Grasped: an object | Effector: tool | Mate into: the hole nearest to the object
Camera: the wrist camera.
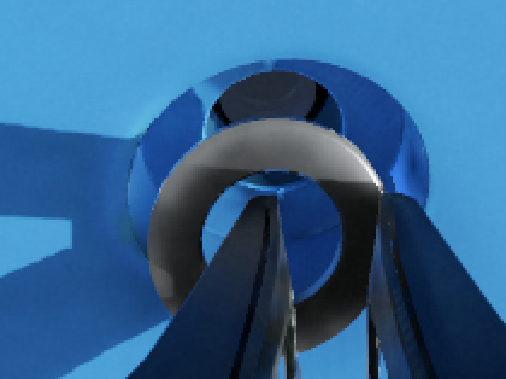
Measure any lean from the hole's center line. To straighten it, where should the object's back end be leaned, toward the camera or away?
It should be leaned away from the camera.
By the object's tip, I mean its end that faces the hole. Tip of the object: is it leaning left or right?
Left.
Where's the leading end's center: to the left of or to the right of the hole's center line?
Left
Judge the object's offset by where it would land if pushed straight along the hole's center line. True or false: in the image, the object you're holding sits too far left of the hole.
True
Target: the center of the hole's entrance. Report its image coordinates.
(281, 194)
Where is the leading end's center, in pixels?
(271, 233)
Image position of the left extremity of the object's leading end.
(149, 251)
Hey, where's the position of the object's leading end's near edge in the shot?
(258, 115)
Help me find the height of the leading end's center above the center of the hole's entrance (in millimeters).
7.2 mm
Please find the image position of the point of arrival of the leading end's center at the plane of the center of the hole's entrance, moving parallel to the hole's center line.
(268, 197)
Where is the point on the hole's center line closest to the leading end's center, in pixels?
(285, 229)
